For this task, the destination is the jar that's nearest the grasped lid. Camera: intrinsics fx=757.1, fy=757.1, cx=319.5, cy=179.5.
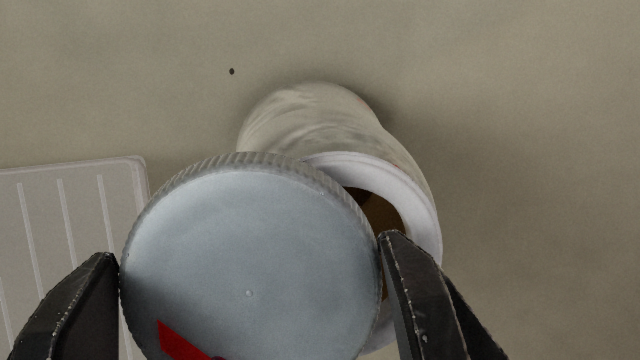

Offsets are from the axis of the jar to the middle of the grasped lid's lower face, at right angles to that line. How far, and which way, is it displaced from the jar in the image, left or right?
17.1 mm left

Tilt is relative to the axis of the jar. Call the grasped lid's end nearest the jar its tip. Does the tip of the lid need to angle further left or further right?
Further left

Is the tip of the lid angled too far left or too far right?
Too far right

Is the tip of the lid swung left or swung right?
It's swung right.
